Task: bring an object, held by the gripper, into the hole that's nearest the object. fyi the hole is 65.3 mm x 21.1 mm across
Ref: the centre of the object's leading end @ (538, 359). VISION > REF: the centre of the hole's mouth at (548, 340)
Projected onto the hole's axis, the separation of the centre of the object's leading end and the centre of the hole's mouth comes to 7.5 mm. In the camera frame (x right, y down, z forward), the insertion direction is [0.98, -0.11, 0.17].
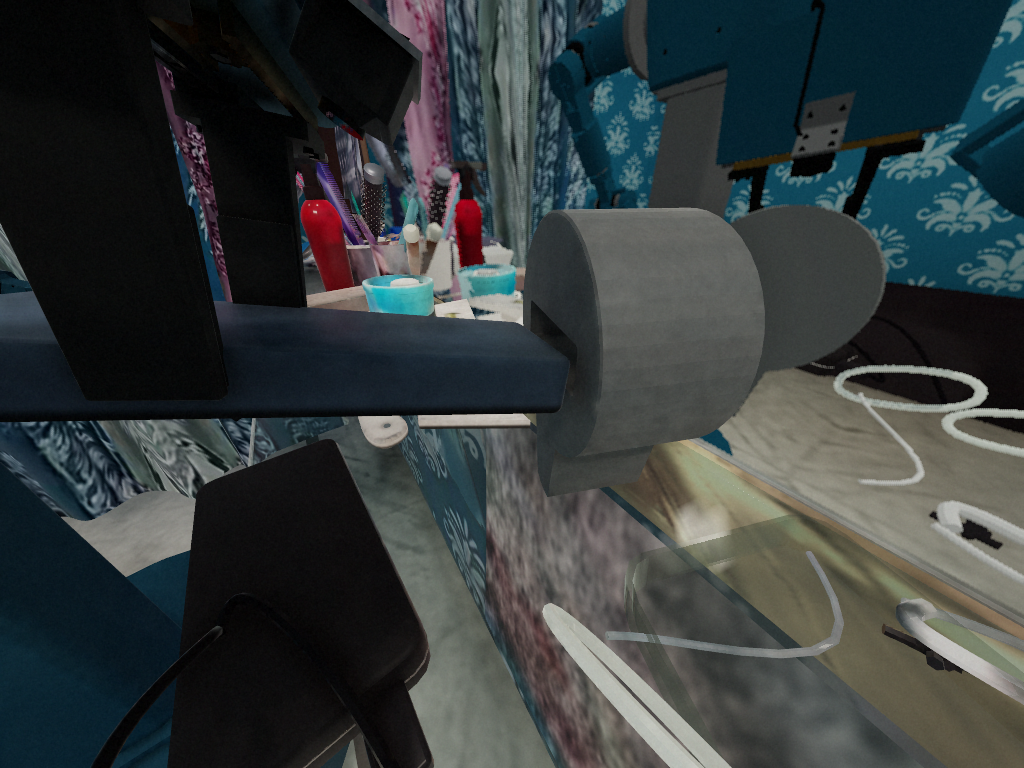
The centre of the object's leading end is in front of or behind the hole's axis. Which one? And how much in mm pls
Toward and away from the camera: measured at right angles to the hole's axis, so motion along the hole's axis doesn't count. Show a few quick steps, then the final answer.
Leading end at (538, 359), hole at (548, 340)
Gap along the axis ≈ 7.5 mm
Pushed straight in, it lands at (555, 358)
Its miss has a component of 5.4 px toward the viewer
Scale that way ≈ 0.68 px/mm
Offset = 5.4 / 0.68 = 7.9 mm
So: In front, 7.9 mm
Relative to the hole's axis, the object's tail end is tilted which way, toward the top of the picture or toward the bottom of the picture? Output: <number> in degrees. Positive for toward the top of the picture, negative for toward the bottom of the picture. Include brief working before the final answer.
Leading end at (538, 359)
50 mm back along its center line: (416, 355)
If it were straight, that would be at (417, 371)
The difference has a component of 16.3 px toward the top of the picture
At about 2.57 px/mm, that's 16.3 / 2.57 = 6.3 mm
Its tail end leans asin(6.3 / 50) = 7° that way, so its leading end points toward the bottom of the picture
So: 7
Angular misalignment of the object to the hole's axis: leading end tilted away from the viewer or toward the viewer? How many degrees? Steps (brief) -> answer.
If it were straight, the object would be seen about 75° from end-on
It's seen about 69° from end-on
Its tail end leans 75 - 69 = 6° toward the viewer, so its leading end points away from the viewer
So: Away, 6°
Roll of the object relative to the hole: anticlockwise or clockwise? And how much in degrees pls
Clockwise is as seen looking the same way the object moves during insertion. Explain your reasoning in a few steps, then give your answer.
Across its leading end, its midline runs from (535, 381) to (542, 337)
Matched to the hole, that would run from (534, 379) to (543, 338)
So it's rolled about 7° anticlockwise
So: Anticlockwise, 7°
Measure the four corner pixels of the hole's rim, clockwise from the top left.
(531, 299), (577, 347), (572, 398), (530, 337)
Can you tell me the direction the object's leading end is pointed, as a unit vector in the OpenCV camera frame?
[0.96, 0.01, 0.29]
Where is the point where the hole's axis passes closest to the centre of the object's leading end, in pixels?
(532, 342)
